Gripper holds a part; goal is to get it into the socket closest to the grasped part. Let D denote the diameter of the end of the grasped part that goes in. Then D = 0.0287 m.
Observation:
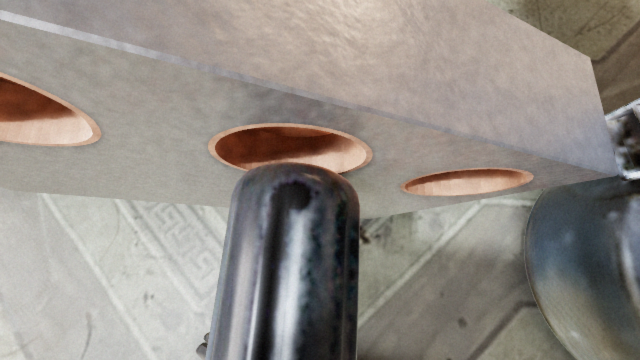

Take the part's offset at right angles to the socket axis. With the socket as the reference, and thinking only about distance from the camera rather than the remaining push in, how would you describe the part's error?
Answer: Further from the camera than the target
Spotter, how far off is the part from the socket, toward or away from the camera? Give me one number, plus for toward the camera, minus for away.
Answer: -9 mm
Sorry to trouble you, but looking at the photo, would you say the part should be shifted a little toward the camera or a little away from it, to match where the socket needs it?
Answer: toward
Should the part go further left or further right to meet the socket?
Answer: left
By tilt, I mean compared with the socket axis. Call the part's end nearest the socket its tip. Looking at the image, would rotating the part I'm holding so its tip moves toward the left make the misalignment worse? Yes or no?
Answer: No
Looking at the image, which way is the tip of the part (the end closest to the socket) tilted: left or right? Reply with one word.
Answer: right
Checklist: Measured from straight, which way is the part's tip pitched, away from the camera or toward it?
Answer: The tip is pitched 2.1° away from the camera.
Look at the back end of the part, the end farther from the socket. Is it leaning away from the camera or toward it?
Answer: Toward it
